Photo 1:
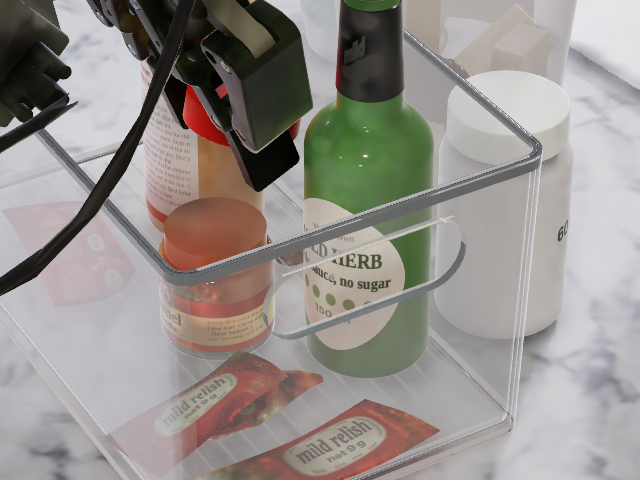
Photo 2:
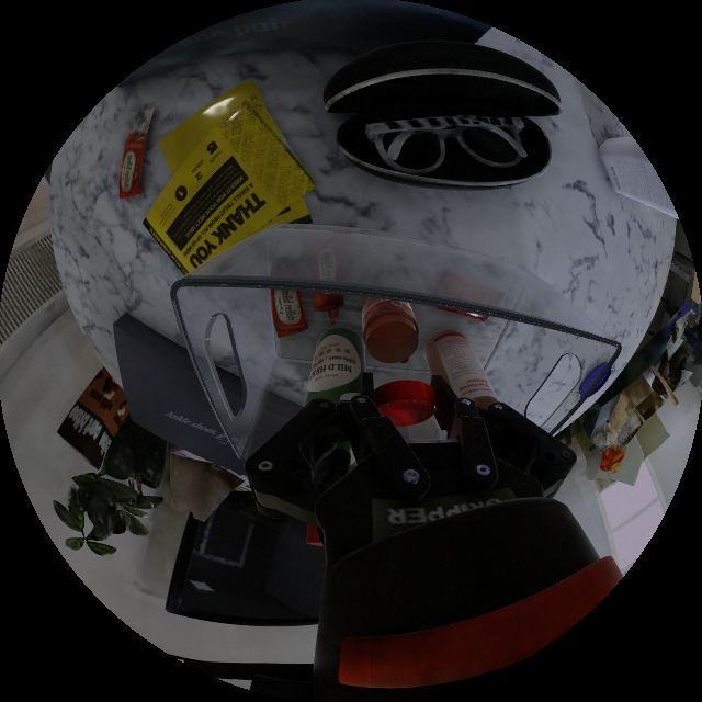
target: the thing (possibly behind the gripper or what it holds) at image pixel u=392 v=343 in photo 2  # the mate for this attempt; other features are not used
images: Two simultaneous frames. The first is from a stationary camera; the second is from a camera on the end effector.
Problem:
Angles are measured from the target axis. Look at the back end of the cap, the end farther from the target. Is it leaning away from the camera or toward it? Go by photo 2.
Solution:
Away
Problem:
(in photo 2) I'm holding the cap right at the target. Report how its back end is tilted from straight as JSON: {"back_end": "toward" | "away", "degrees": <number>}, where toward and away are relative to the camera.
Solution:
{"back_end": "away", "degrees": 10.7}
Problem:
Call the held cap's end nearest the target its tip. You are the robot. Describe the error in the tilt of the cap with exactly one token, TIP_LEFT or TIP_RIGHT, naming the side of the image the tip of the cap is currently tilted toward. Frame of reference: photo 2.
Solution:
TIP_RIGHT
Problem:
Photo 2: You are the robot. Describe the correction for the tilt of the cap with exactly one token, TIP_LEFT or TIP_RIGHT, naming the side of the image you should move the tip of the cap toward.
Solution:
TIP_LEFT
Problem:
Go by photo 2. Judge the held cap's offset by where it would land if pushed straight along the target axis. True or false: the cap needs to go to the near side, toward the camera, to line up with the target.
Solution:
True
